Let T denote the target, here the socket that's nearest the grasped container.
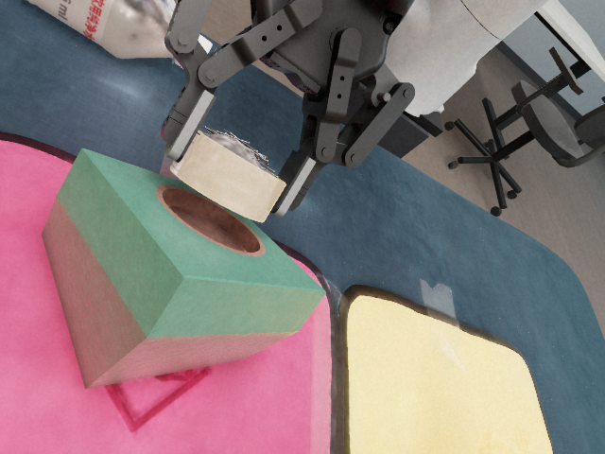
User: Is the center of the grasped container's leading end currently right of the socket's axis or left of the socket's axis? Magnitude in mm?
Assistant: 4.7 mm left

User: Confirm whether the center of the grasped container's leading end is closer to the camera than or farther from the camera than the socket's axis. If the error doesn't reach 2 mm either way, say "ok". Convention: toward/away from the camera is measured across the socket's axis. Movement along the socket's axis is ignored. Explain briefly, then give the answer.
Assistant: Leading end at (218, 195), socket at (213, 219)
Gap along the axis ≈ 12.1 mm
Pushed straight in, it lands at (207, 213)
Its miss has a component of 2.3 px farther from the camera
Scale that way ≈ 0.51 px/mm
Offset = 2.3 / 0.51 = 4.5 mm
Answer: farther

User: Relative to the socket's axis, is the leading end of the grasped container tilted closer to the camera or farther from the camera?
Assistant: closer
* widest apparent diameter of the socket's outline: 112 px
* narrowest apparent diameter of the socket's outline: 31 px
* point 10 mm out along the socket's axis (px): (222, 204)
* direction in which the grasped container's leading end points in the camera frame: [-0.52, 0.85, 0.09]
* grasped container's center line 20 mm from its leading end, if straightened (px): (237, 164)
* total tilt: 6°
